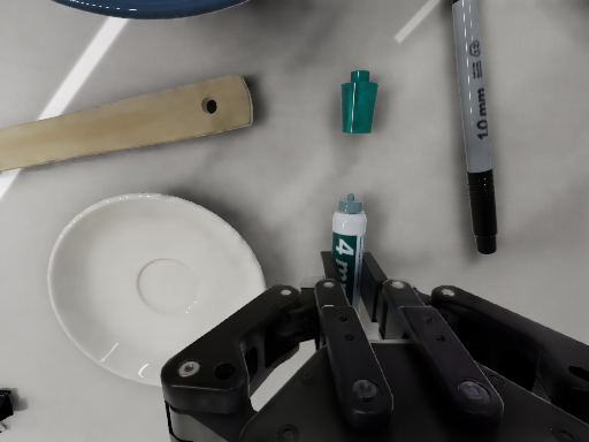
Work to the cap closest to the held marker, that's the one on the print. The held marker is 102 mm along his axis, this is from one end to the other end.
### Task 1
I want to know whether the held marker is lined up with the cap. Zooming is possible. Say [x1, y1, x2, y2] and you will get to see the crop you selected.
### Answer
[250, 90, 470, 310]
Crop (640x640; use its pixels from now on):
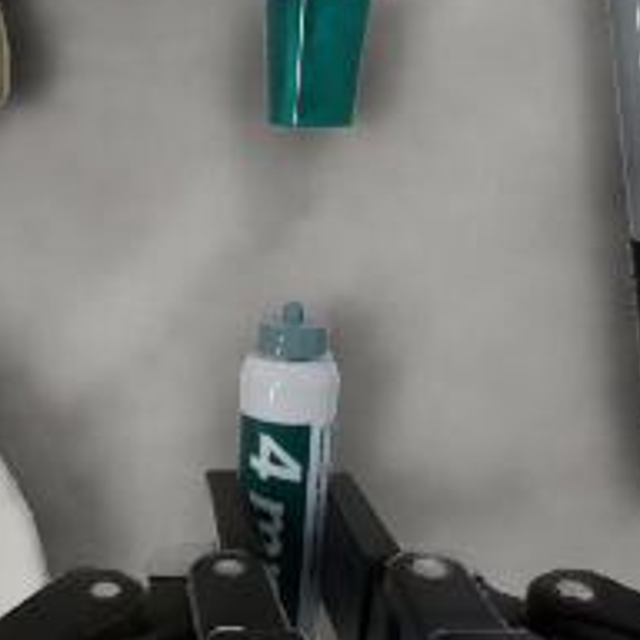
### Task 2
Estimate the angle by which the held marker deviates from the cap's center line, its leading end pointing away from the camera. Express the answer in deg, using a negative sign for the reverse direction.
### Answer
1.2
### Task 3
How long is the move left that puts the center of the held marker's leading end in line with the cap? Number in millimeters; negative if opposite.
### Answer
-1
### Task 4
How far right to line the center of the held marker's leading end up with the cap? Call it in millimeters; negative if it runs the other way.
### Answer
1
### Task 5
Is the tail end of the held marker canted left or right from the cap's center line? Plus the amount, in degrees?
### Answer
left, 0.1°
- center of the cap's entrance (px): [309, 125]
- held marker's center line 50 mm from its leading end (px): [277, 558]
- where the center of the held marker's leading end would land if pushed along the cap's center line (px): [304, 126]
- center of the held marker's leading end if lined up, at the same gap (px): [299, 293]
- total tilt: 1.2°
